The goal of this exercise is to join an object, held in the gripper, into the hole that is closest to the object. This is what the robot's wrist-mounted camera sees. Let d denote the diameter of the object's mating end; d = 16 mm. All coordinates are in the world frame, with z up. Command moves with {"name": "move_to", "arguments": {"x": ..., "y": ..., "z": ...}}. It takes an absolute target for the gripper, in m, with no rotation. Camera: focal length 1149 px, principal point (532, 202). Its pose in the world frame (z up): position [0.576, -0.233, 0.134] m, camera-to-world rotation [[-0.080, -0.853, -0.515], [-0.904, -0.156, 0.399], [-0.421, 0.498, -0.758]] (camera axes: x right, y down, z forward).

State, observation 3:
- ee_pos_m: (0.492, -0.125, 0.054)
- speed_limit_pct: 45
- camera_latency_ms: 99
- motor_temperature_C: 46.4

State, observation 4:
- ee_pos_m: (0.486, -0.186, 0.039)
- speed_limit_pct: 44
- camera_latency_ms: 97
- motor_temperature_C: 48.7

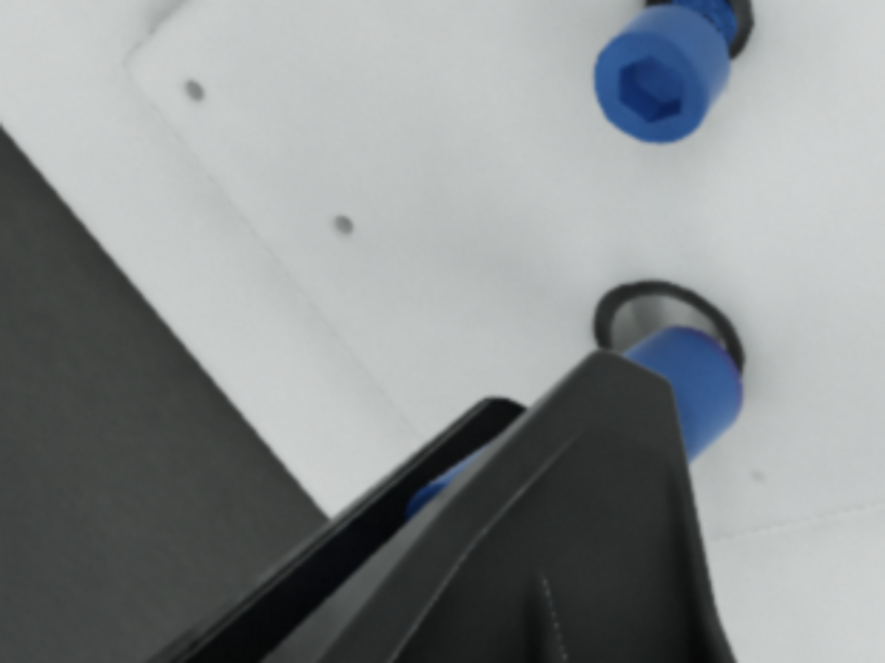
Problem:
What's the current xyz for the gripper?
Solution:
(0.486, -0.186, 0.039)
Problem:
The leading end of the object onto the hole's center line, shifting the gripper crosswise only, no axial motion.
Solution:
{"name": "move_to", "arguments": {"x": 0.487, "y": -0.181, "z": 0.039}}
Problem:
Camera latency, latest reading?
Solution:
97 ms
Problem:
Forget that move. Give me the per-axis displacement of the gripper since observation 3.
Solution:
(-0.006, -0.061, -0.015)
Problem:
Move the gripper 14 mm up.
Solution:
{"name": "move_to", "arguments": {"x": 0.486, "y": -0.186, "z": 0.053}}
